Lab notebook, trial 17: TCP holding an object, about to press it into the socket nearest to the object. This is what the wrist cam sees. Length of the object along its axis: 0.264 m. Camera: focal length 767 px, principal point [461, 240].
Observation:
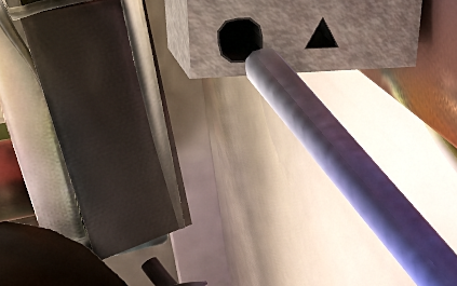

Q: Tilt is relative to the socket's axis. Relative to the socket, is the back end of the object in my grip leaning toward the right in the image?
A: Yes
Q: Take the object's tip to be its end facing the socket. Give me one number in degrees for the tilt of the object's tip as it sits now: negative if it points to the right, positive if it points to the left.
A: +4.0°
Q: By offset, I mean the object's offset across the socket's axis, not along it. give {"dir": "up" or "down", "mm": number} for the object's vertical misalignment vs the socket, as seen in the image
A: {"dir": "down", "mm": 1}
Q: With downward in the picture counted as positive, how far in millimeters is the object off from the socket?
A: +1 mm
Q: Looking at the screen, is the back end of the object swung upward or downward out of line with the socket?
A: downward
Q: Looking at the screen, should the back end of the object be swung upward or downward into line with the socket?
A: upward
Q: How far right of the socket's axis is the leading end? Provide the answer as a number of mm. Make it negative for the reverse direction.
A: 1
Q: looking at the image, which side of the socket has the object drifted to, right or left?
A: right
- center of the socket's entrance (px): [240, 40]
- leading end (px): [260, 62]
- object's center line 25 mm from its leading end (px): [316, 128]
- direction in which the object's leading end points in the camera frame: [-0.55, -0.60, 0.59]
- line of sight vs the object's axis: 34.9°
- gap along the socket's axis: 10 mm
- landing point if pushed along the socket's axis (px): [245, 46]
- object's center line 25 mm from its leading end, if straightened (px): [305, 109]
